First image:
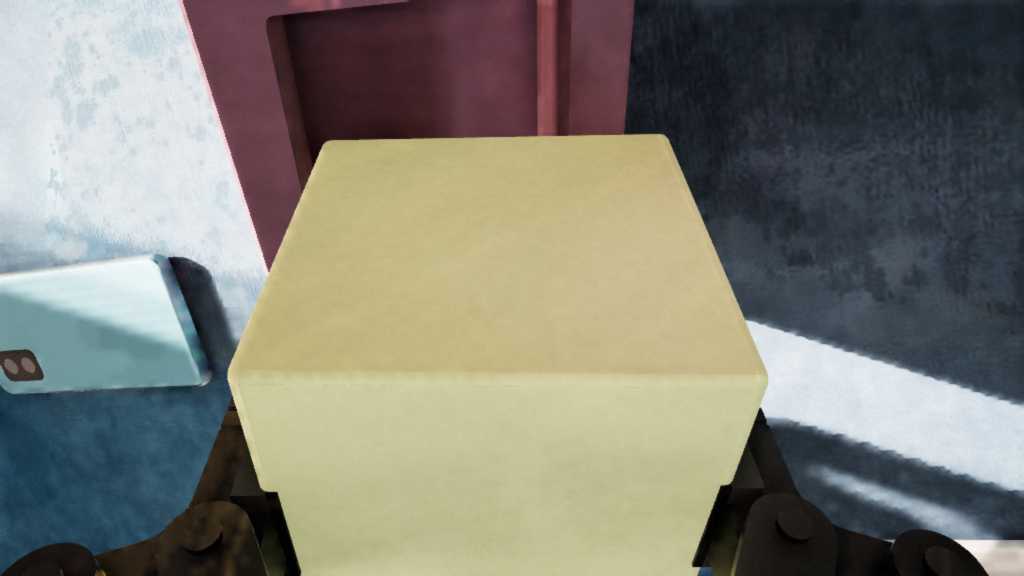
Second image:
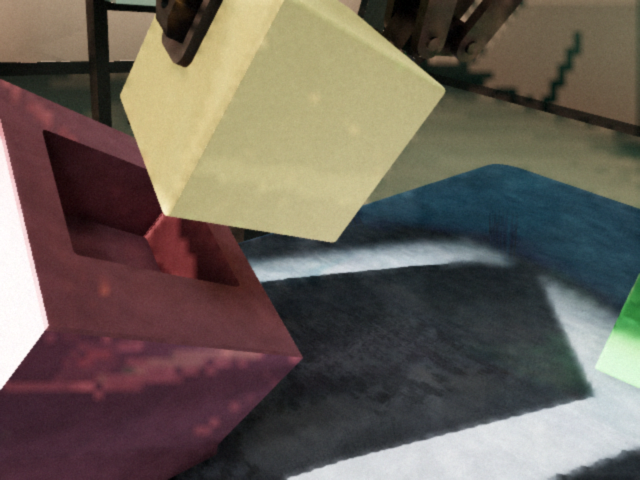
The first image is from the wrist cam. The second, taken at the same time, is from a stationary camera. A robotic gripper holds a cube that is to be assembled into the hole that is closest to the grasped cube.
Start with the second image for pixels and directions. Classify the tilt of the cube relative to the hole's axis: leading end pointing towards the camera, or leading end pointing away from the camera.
away
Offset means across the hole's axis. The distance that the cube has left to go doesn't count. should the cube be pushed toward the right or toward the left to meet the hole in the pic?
toward the left
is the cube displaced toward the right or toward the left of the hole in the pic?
toward the right
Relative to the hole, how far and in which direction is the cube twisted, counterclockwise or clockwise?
It's twisted 3° clockwise.
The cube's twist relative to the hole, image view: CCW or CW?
CW
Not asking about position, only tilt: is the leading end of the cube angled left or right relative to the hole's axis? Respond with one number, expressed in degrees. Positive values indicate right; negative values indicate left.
7
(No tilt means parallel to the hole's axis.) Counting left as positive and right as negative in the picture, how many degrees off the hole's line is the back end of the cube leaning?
7°
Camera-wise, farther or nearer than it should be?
Nearer
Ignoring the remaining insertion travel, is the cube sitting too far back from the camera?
No.
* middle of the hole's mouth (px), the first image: (434, 147)
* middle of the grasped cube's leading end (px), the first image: (492, 273)
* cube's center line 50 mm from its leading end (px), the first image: (497, 438)
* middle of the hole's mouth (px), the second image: (143, 211)
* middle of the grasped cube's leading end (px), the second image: (227, 172)
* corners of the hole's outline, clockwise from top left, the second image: (35, 125), (185, 184), (243, 291), (74, 253)
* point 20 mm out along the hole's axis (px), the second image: (170, 174)
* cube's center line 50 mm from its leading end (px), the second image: (294, 57)
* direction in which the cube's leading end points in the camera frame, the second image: [-0.53, 0.74, 0.41]
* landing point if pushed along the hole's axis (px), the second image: (171, 242)
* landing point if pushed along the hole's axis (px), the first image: (467, 196)
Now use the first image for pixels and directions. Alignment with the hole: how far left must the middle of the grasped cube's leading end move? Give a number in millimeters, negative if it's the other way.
5
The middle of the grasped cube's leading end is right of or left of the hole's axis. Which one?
right
